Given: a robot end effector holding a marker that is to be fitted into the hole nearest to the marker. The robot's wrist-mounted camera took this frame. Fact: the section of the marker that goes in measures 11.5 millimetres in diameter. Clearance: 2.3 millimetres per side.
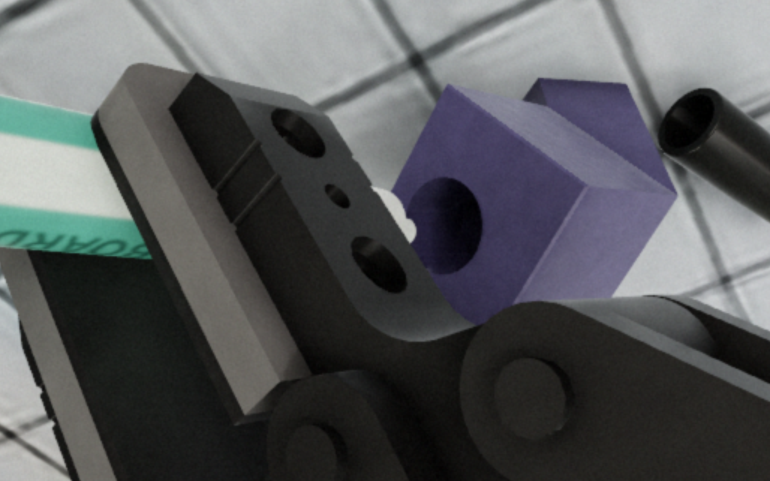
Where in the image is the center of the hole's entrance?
[442, 225]

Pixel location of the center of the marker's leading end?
[413, 232]

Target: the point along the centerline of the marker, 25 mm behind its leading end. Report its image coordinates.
[298, 215]

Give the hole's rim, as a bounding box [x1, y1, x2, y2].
[404, 177, 482, 274]

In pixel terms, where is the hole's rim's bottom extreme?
[440, 274]

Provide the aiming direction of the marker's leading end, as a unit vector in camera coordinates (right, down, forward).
[0.63, 0.09, 0.77]

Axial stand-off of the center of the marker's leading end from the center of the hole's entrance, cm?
1.18 cm

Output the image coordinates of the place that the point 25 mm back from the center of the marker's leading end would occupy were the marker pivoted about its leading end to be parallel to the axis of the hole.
[293, 230]

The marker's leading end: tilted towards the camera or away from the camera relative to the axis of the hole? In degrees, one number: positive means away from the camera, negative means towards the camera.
1

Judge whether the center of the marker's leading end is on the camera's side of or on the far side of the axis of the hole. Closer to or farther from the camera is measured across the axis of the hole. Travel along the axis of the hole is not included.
Camera's side

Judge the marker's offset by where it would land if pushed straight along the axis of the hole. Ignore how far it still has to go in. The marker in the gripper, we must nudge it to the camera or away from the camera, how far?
Away from the camera, 3.6 mm.

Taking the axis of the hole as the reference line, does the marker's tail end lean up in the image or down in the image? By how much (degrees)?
4° up
